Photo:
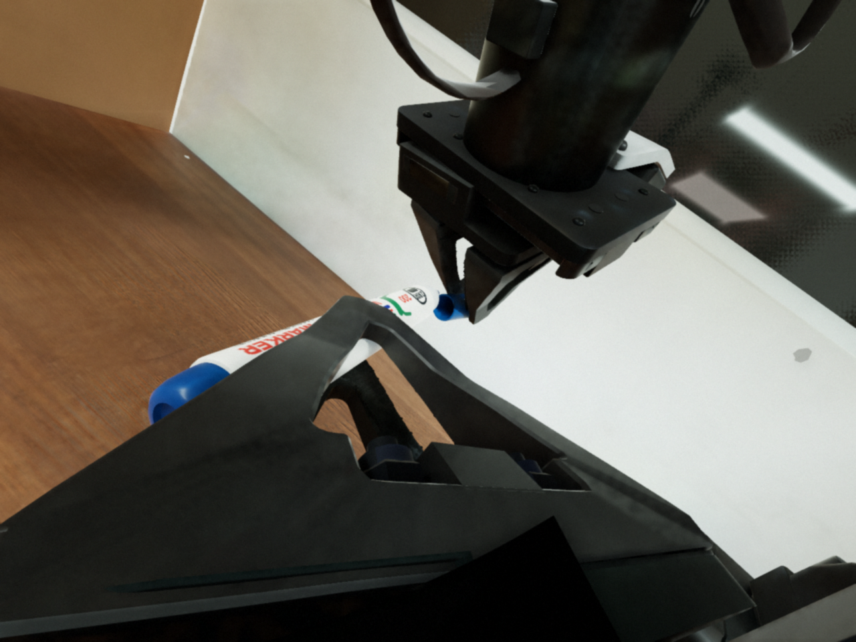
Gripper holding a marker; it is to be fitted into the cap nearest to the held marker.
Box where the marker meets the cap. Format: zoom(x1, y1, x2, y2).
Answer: zoom(390, 250, 490, 350)
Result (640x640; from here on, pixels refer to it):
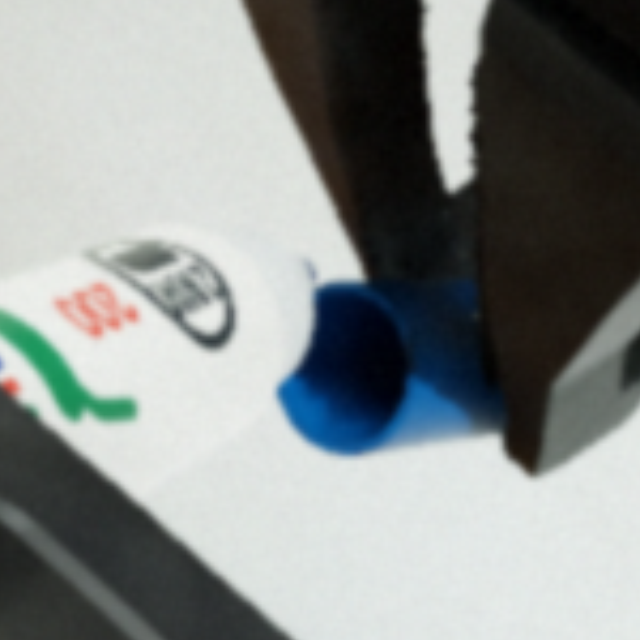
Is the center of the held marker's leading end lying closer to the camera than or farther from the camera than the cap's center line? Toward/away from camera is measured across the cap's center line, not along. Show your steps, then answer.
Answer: Leading end at [303, 273], cap at [342, 368]
Gap along the axis ≈ 12.9 mm
Pushed straight in, it lands at [390, 273]
Its miss has a component of 50.5 px closer to the camera
Scale that way ≈ 9.61 px/mm
Offset = 50.5 / 9.61 = 5.3 mm
Final answer: closer
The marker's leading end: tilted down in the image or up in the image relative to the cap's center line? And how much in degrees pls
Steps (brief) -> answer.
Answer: Leading end at [303, 273]
30 mm back along its center line: [166, 341]
If it were straight, that would be at [54, 274]
The difference has a component of 72.0 px down in the image
At about 14.72 px/mm, that's 72.0 / 14.72 = 4.9 mm
Its rear end leans asin(4.9 / 30) = 9° that way, so its leading end points up in the image
Final answer: up, 9°
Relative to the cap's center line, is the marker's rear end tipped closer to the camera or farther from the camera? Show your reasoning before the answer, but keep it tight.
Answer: Leading end at [303, 273]
30 mm back along its center line: [166, 341]
If it were straight, that would be at [54, 274]
The difference has a component of 93.6 px closer to the camera
At about 11.1 px/mm, that's 93.6 / 11.1 = 8.4 mm
Its rear end leans asin(8.4 / 30) = 16° that way, so its leading end points farther from the camera
Final answer: closer
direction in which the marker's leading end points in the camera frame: [0.34, -0.23, 0.91]
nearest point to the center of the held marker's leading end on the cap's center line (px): [255, 374]
